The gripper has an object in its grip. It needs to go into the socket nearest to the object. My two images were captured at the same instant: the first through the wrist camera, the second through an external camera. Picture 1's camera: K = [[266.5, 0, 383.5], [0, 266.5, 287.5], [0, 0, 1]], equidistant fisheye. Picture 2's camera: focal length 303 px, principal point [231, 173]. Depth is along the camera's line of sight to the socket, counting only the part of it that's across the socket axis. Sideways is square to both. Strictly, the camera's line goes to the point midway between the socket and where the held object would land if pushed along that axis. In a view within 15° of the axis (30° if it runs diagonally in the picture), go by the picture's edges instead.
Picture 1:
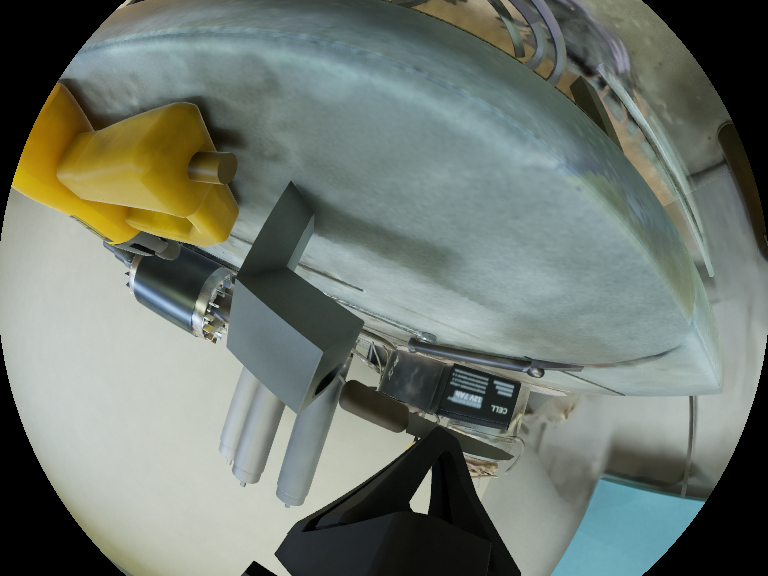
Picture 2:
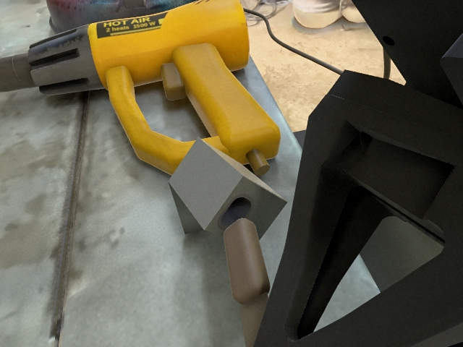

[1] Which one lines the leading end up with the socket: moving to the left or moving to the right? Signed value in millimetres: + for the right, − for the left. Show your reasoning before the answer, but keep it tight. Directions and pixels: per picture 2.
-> Leading end at [238, 225], socket at [236, 213]
Gap along the axis ≈ 7.0 mm
Pushed straight in, it lands at [230, 216]
Its miss has a component of 6.5 px to the left
Scale that way ≈ 2.26 px/mm
Offset = 6.5 / 2.26 = 2.9 mm
Answer: 2.9
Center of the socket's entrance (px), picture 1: [327, 380]
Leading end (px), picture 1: [342, 390]
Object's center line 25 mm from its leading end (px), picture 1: [391, 414]
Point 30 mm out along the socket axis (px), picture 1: [388, 423]
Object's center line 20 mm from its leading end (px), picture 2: [246, 266]
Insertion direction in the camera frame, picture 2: [-0.50, -0.45, 0.74]
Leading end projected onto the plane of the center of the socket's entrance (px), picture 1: [329, 381]
